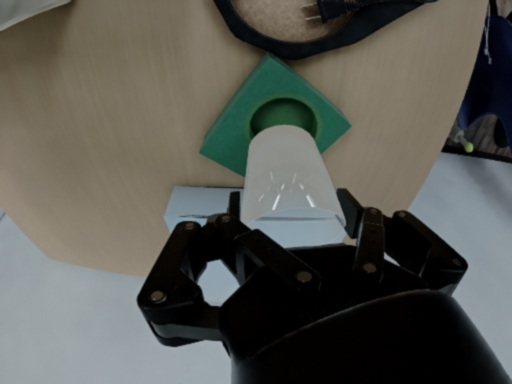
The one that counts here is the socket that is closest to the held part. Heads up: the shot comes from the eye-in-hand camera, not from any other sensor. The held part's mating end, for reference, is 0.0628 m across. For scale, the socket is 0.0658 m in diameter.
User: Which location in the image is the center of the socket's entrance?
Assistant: (283, 129)
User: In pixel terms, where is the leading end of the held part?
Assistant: (282, 151)
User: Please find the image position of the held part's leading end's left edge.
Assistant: (249, 156)
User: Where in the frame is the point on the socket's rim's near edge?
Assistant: (277, 98)
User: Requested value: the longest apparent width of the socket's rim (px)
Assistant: 69 px
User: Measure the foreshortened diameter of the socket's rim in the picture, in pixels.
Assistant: 59 px
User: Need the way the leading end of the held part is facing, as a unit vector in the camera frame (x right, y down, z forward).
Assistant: [-0.03, -0.82, 0.58]
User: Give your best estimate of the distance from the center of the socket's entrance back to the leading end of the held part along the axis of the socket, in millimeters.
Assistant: 25 mm
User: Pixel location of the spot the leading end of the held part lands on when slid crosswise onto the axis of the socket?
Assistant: (286, 143)
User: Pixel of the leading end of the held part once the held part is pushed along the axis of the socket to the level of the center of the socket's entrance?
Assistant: (279, 137)
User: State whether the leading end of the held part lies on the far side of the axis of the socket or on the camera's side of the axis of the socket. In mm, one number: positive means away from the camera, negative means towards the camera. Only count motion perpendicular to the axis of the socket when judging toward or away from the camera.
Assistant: 7
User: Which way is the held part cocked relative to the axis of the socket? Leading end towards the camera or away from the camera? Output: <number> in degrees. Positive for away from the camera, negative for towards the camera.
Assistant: -10
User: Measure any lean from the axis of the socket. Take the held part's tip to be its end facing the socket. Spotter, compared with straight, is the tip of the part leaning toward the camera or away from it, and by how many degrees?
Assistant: Toward the camera, 10°
